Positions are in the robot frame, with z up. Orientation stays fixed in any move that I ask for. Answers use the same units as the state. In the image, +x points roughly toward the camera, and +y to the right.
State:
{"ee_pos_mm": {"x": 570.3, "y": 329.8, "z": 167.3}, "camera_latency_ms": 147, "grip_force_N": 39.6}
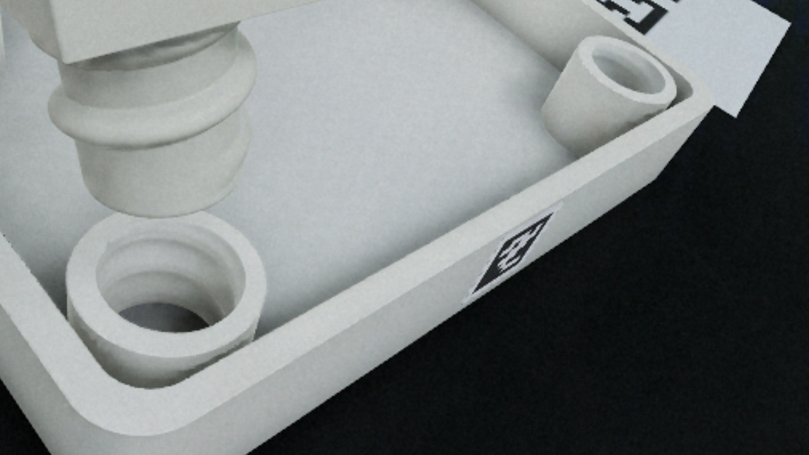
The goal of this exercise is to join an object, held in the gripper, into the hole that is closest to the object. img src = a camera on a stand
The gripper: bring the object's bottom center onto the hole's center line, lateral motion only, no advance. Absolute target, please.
{"x": 562.1, "y": 331.9, "z": 167.3}
